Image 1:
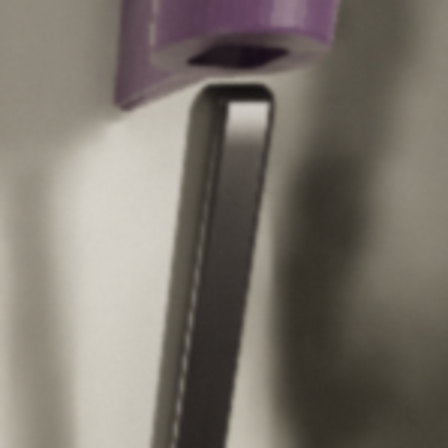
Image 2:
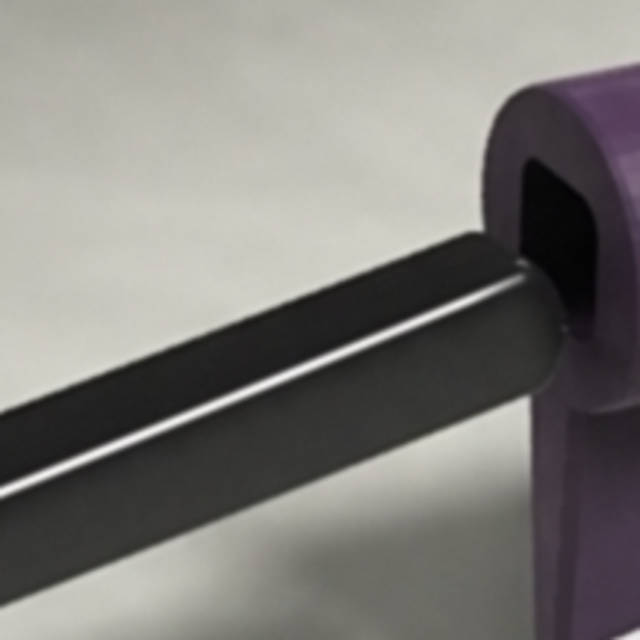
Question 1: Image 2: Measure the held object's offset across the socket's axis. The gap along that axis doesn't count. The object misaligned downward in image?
Yes

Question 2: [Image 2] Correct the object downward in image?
No

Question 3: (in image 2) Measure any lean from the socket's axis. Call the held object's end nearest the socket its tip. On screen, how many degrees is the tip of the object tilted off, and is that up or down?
8.1°, up

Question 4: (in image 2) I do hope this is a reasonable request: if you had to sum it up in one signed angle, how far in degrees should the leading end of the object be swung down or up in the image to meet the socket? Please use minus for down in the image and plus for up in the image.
-8.1°
